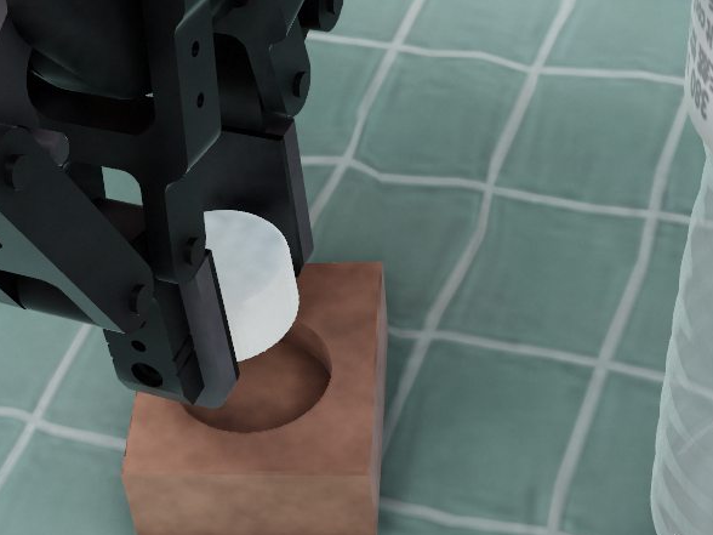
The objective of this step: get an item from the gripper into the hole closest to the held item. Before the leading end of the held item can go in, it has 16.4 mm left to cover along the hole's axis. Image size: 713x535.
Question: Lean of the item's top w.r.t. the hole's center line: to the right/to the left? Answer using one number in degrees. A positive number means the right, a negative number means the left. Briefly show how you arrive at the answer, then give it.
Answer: Bottom at (222, 309)
10 mm back along its center line: (214, 273)
If it were straight, that would be at (216, 273)
The difference has a component of 1.5 px to the left
At about 5.16 px/mm, that's 1.5 / 5.16 = 0.3 mm
Its top leans asin(0.3 / 10) = 2° that way, so its bottom points to the right
=> -2

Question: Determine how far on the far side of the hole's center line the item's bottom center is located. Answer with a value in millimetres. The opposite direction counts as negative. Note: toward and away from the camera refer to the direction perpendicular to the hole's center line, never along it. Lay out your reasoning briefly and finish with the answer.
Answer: Bottom at (222, 309), hole at (252, 371)
Gap along the axis ≈ 16.4 mm
Pushed straight in, it lands at (232, 365)
Its miss has a component of 9.5 px further from the camera
Scale that way ≈ 3.58 px/mm
Offset = 9.5 / 3.58 = 2.7 mm
=> 2.7

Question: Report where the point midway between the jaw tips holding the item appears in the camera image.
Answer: (219, 298)

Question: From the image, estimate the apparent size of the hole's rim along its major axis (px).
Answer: 159 px

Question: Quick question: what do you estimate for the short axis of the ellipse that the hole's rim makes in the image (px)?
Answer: 117 px

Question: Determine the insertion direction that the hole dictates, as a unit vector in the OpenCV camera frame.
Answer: [0.13, 0.66, 0.74]

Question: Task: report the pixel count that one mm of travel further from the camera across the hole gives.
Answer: 3.6

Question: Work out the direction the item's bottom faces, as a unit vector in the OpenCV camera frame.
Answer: [0.16, 0.67, 0.72]
